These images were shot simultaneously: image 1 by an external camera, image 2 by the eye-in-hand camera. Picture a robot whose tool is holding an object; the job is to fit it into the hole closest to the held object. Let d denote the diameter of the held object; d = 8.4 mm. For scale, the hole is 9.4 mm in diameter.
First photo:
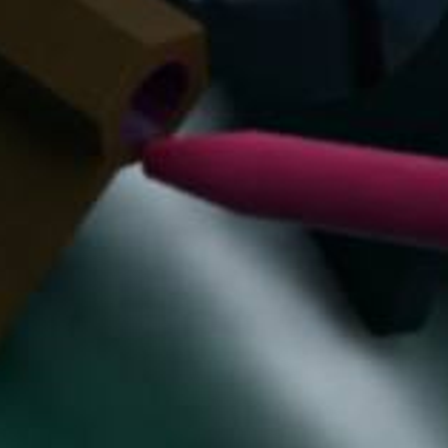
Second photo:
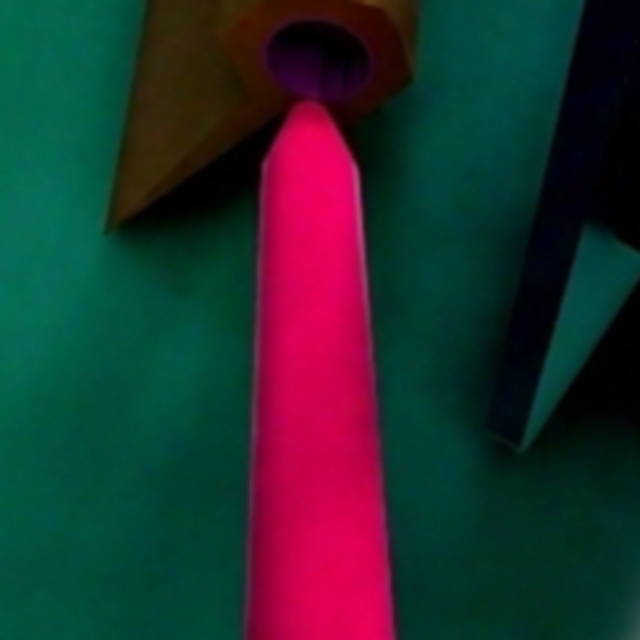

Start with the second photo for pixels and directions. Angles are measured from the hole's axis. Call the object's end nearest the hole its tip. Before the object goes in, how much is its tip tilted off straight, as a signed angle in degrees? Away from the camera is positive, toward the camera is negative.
+23.9°
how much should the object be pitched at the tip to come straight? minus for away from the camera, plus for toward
+23.9°
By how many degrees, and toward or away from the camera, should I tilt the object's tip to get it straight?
23.9 degrees, toward the camera.
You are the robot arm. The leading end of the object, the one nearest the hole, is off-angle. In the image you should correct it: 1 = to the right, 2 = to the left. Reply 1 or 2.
1
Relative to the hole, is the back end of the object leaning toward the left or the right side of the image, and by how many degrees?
Toward the right side, 3.2 degrees
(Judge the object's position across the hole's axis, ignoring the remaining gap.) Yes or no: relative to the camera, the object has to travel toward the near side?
Yes
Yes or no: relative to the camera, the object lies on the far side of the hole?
Yes
